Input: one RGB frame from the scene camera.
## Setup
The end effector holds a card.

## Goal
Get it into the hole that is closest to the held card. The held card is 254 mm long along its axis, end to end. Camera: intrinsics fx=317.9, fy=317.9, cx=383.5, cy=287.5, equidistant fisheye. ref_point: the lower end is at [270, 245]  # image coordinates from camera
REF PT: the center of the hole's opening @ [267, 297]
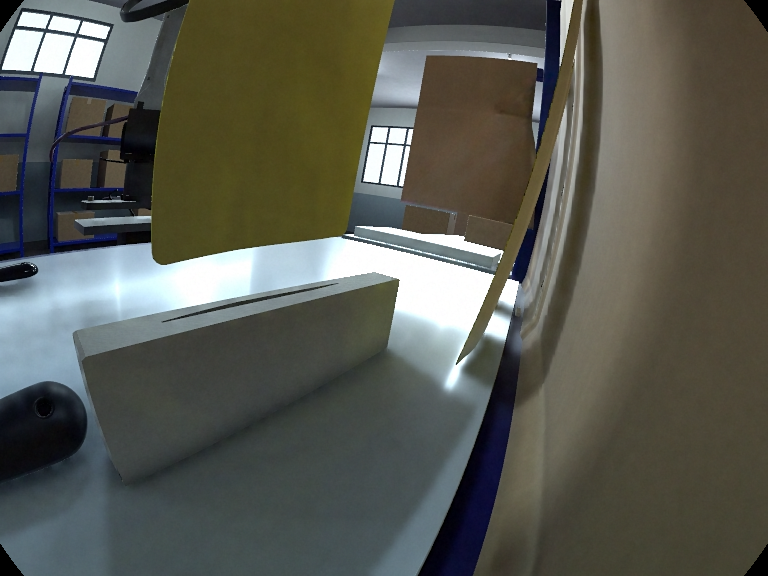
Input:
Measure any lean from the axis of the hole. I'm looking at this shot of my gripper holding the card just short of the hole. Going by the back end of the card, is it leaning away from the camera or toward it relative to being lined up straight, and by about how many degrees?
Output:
Toward the camera, 6°
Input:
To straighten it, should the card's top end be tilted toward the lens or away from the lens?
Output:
Away from the lens, 6 degrees.
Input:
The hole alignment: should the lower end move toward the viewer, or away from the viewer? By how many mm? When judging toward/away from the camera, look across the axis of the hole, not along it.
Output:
away, 4.1 mm
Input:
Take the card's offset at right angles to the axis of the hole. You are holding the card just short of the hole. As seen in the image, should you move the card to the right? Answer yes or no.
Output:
Yes
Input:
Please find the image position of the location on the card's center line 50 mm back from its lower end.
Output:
[297, 78]
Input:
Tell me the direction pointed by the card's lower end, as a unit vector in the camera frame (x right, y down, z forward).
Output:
[-0.20, 0.92, 0.35]
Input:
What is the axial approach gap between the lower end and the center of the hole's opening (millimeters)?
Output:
17.8 mm
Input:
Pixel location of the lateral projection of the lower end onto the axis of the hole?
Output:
[272, 243]
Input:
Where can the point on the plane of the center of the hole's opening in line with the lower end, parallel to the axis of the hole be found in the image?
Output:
[265, 301]
